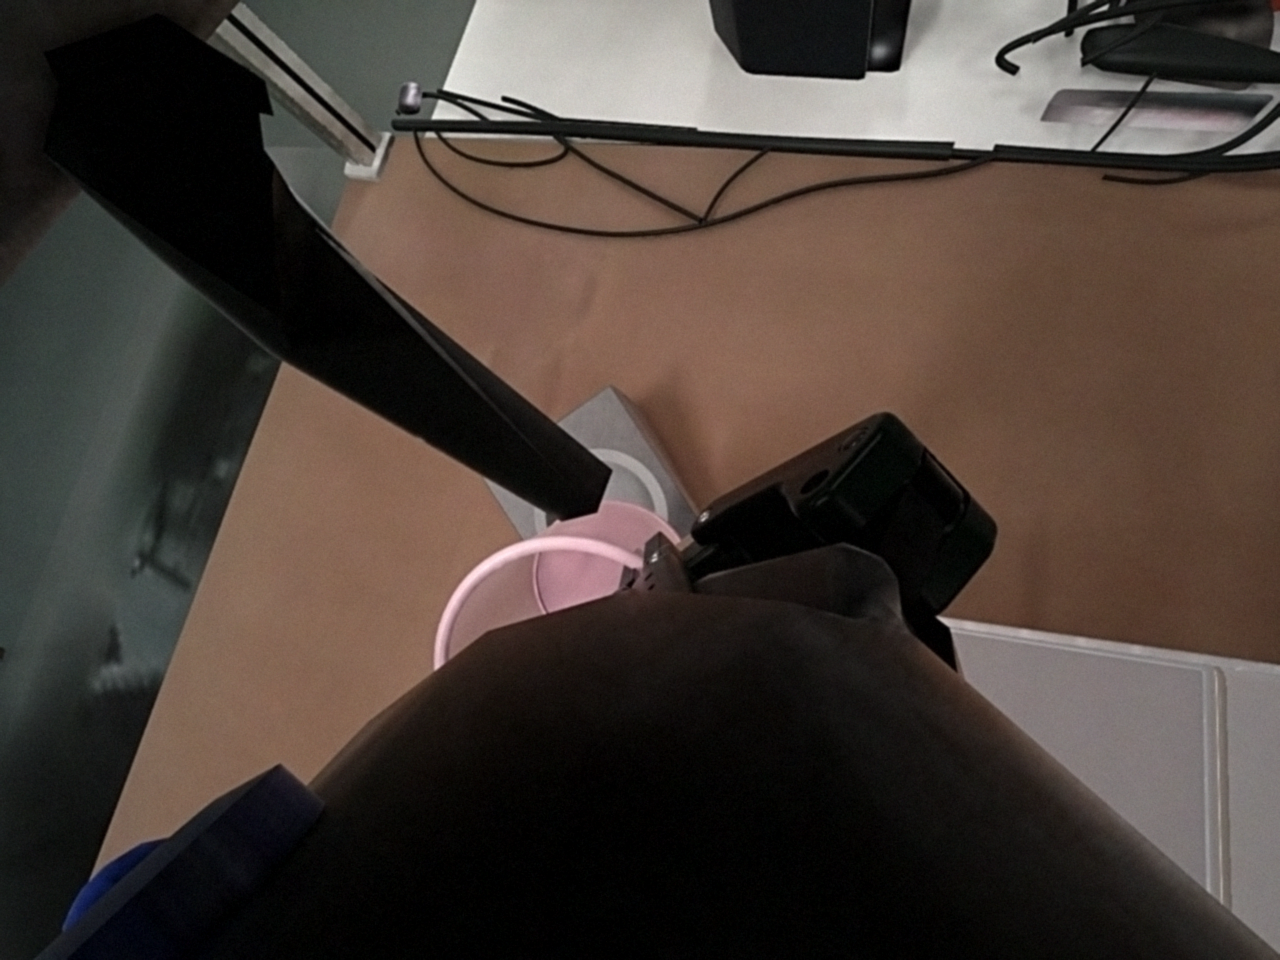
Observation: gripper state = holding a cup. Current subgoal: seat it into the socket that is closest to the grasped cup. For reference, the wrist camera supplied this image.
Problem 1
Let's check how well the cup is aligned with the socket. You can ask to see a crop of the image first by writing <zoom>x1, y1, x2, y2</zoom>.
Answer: <zoom>450, 380, 810, 740</zoom>
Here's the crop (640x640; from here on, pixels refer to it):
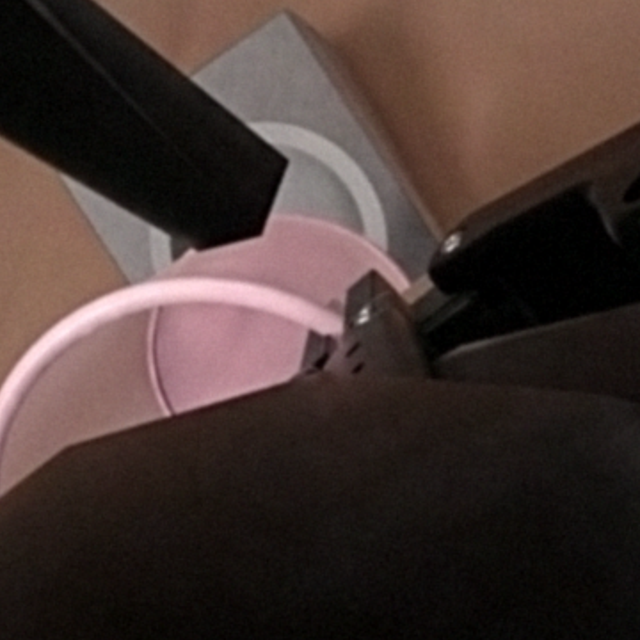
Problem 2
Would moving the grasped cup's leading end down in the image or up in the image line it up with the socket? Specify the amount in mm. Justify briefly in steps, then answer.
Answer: Leading end at (289, 351), socket at (266, 243)
Gap along the axis ≈ 107.9 mm
Pushed straight in, it lands at (337, 279)
Its miss has a component of 34.7 px down in the image
Scale that way ≈ 2.37 px/mm
Offset = 34.7 / 2.37 = 14.6 mm
Answer: up, 14.6 mm
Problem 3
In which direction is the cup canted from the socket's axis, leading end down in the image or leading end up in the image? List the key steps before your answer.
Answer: Leading end at (289, 351)
20 mm back along its center line: (278, 375)
If it were straight, that would be at (275, 371)
The difference has a component of 3.7 px down in the image
At about 3.65 px/mm, that's 3.7 / 3.65 = 1.0 mm
Its back end leans asin(1.0 / 20) = 3° that way, so its leading end points up in the image
Answer: up
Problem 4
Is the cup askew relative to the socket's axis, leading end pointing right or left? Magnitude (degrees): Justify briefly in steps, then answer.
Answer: Leading end at (289, 351)
20 mm back along its center line: (278, 375)
If it were straight, that would be at (275, 371)
The difference has a component of 3.1 px right
At about 3.66 px/mm, that's 3.1 / 3.66 = 0.8 mm
Its back end leans asin(0.8 / 20) = 2° that way, so its leading end points left
Answer: left, 2°
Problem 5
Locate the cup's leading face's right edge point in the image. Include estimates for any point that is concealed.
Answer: (431, 354)
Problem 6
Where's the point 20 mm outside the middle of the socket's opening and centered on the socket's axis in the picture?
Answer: (255, 250)
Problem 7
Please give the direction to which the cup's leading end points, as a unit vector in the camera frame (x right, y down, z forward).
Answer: [0.09, -0.13, 0.99]
